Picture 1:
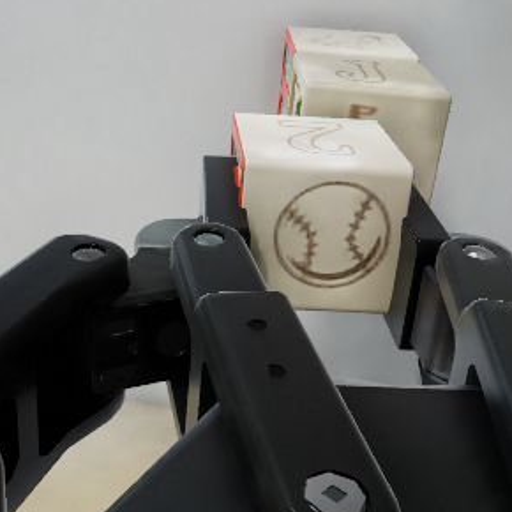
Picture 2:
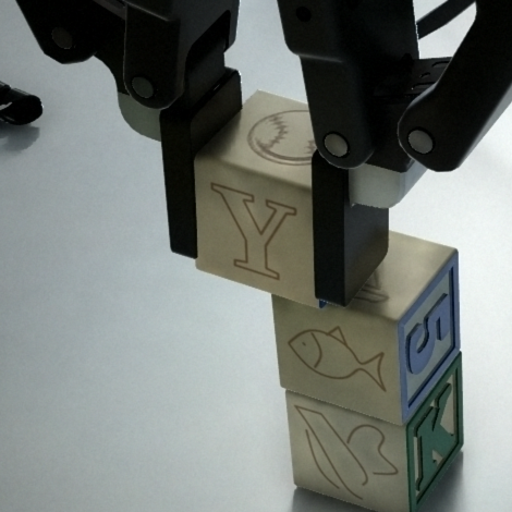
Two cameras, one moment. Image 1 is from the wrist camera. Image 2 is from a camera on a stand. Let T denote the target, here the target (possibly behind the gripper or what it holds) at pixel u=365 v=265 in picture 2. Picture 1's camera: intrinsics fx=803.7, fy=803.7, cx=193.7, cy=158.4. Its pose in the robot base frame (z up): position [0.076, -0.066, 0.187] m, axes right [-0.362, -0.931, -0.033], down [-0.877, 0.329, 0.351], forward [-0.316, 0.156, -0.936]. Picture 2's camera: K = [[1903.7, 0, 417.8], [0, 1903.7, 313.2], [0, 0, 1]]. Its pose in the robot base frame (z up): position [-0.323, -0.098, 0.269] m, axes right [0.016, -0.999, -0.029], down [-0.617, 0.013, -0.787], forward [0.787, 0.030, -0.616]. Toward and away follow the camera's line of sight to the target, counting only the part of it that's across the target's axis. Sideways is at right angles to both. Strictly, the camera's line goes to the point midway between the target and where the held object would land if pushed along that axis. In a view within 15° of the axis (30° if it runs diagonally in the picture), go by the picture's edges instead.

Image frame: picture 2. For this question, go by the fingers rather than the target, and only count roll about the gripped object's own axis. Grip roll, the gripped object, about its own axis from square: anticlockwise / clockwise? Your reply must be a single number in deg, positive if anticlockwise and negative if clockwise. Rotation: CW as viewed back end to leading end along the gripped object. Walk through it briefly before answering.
Across its leading end, its midline runs from (229, 235) to (353, 274)
Square in the fingers, that would run from (229, 235) to (353, 274)
So it's rolled about 0°
Answer: 0
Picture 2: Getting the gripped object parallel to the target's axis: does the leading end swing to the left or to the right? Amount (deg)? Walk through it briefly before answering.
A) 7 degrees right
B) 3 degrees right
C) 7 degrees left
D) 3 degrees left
Leading end at (290, 255)
30 mm back along its center line: (288, 138)
If it were straight, that would be at (280, 137)
The difference has a component of 7.6 px to the right
At about 4.85 px/mm, that's 7.6 / 4.85 = 1.6 mm
Its back end leans asin(1.6 / 30) = 3° that way, so its leading end points to the left
Answer: B
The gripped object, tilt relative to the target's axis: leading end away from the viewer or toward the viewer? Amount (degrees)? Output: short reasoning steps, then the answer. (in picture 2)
Leading end at (290, 255)
30 mm back along its center line: (288, 138)
If it were straight, that would be at (280, 137)
The difference has a component of 0.7 px toward the viewer
At about 2.62 px/mm, that's 0.7 / 2.62 = 0.3 mm
Its back end leans asin(0.3 / 30) = 1° that way, so its leading end points away from the viewer
Answer: away, 1 degree
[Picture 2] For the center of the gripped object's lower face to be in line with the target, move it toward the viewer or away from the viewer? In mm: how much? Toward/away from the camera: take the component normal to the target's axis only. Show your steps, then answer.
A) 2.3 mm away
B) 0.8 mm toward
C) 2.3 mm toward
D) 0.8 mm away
Picture 2: leading end at (290, 255), target at (365, 265)
Picture 1: leading end at (297, 181), target at (368, 155)
Let g be the gap along the axis, d the offset away from picture 2's camera, and s the offset to the right in picture 2
s ≈ -15.9 mm
In picture 2 it looks 3.1 mm out along the axis: 0.8 g + 0.59 d + 0.01 s = 3.1
In picture 1 it looks -1.5 mm out along the axis: 0.39 g - 0.92 d + 0.02 s = -1.5
Solving: g = 2.4 mm, d = 2.3 mm
Answer: C
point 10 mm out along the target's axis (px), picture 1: (376, 172)
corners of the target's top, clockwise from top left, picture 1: (305, 81), (454, 95), (427, 224), (287, 212)
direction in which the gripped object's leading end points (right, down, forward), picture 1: [-0.02, -0.34, 0.94]
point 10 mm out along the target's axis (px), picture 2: (362, 227)
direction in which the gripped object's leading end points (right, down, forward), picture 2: [-0.02, 0.78, 0.62]
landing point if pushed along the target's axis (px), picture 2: (291, 264)
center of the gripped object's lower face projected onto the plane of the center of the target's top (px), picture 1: (296, 176)
